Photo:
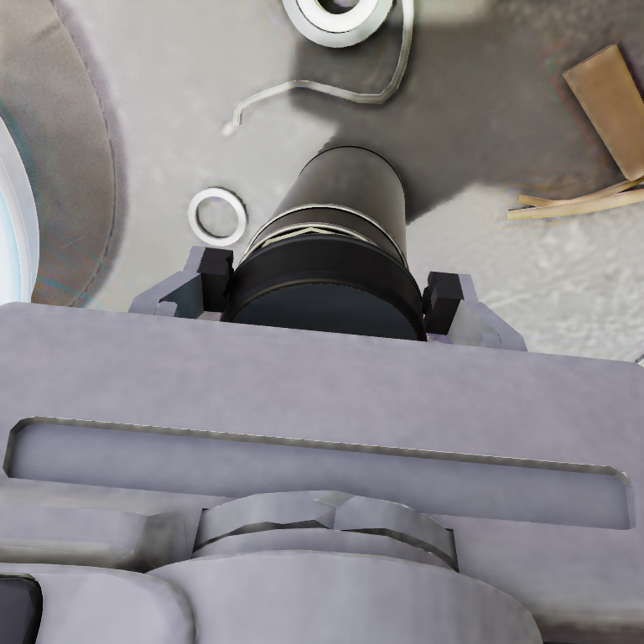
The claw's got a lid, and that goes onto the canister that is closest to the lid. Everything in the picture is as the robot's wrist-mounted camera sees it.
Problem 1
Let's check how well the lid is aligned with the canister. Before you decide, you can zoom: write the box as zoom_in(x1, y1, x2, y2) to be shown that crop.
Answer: zoom_in(200, 130, 520, 450)
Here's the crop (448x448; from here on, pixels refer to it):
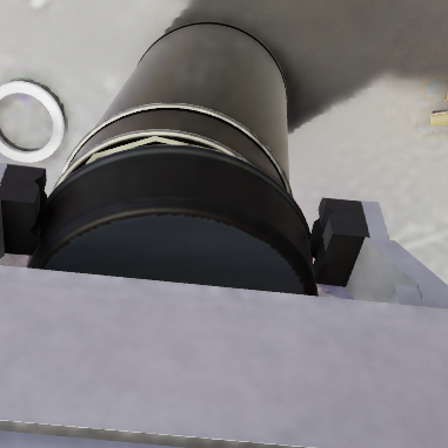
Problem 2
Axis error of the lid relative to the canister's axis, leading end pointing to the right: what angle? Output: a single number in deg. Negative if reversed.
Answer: -9
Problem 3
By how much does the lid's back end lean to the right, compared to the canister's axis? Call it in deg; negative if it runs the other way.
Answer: 9
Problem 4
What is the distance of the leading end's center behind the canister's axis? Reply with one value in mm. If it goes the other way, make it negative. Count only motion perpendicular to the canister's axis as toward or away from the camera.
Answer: -4.8
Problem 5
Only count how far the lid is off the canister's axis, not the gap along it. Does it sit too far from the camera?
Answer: No.
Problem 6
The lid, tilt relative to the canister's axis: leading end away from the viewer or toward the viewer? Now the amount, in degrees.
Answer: toward, 13 degrees
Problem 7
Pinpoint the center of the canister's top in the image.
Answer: (164, 252)
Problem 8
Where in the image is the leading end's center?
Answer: (171, 261)
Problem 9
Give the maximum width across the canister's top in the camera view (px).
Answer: 254 px
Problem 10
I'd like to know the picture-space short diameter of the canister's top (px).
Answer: 222 px
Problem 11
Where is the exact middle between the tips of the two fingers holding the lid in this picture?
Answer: (182, 198)
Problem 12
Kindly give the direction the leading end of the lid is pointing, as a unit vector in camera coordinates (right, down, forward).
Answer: [0.02, -0.69, 0.73]
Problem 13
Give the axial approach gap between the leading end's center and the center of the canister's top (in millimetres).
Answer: 12.8 mm
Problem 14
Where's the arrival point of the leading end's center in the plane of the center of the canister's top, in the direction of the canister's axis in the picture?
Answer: (176, 242)
